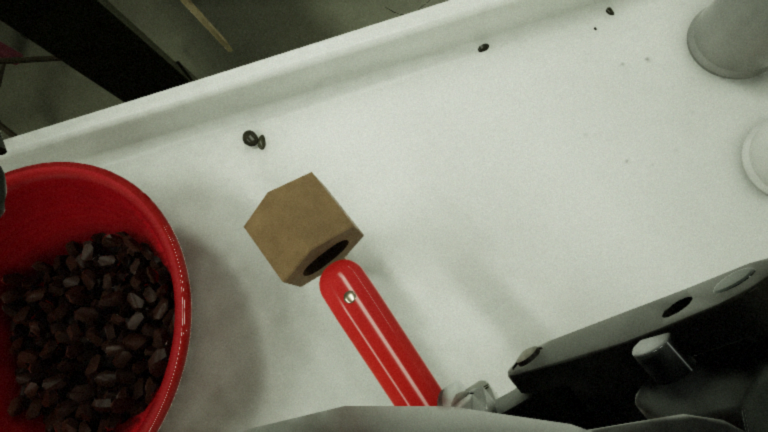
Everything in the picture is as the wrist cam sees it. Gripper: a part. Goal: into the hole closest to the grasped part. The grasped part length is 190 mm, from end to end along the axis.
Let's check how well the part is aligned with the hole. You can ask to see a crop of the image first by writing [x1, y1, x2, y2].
[260, 200, 480, 420]
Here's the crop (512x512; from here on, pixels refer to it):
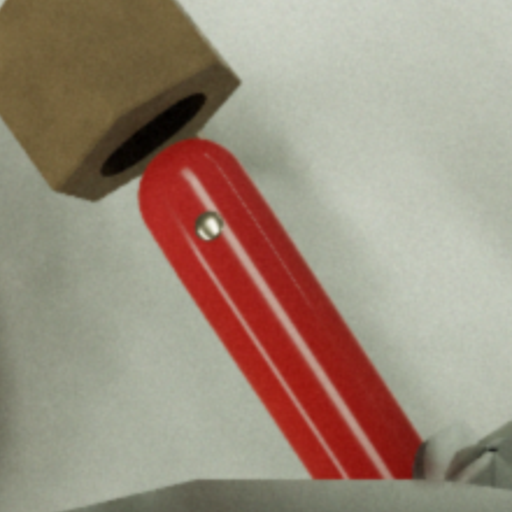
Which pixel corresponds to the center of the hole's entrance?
(153, 135)
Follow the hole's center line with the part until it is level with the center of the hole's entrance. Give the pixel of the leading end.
(151, 132)
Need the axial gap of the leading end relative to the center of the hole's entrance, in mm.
4
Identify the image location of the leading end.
(166, 152)
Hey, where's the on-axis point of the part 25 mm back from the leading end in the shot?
(249, 278)
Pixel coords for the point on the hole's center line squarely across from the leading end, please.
(168, 154)
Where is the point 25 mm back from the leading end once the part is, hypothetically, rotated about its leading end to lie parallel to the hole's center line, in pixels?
(260, 277)
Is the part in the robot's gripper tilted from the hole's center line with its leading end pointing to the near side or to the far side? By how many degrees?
10° to the far side
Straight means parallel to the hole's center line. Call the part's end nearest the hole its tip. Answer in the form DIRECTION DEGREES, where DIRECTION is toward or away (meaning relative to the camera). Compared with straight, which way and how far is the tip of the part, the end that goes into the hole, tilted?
away 10
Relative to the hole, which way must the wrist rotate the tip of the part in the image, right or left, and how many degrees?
Left, 3 degrees
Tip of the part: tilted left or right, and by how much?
Right by 3°
